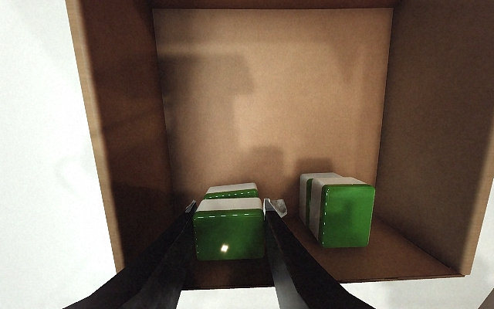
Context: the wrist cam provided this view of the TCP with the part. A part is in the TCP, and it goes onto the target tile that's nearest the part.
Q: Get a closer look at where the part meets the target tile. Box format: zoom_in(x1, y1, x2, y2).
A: zoom_in(170, 160, 290, 280)
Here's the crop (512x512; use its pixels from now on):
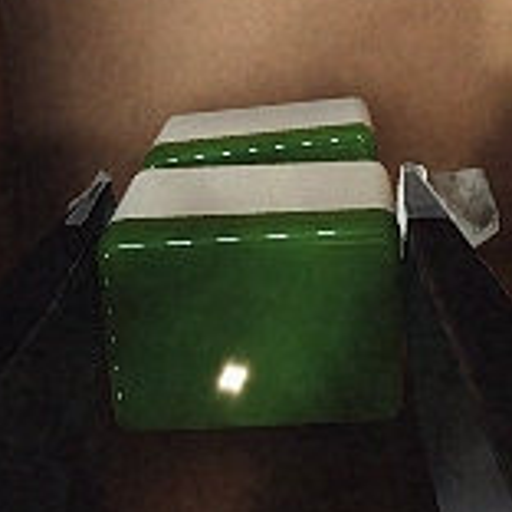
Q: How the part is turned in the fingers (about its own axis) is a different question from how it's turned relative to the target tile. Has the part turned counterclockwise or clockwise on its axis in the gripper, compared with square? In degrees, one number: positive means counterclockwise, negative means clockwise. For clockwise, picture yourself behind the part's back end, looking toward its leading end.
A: 0
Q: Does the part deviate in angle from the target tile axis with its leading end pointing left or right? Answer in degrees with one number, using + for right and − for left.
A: 0
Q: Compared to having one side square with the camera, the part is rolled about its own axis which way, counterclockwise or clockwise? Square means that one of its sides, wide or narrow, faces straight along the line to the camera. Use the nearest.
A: counterclockwise
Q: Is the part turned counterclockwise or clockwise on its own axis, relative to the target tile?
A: clockwise
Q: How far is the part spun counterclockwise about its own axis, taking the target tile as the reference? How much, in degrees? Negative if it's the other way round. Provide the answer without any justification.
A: -3
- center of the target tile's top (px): [266, 228]
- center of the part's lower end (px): [265, 244]
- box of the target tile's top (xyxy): [139, 134, 389, 318]
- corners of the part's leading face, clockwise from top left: [134, 165], [385, 155], [387, 319], [151, 329]
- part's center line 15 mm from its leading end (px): [257, 304]
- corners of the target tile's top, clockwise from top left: [139, 157], [375, 134], [389, 295], [162, 318]
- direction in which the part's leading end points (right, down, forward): [-0.02, -0.20, 0.98]
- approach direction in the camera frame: [-0.02, -0.16, 0.99]
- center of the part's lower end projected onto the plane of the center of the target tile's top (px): [267, 227]
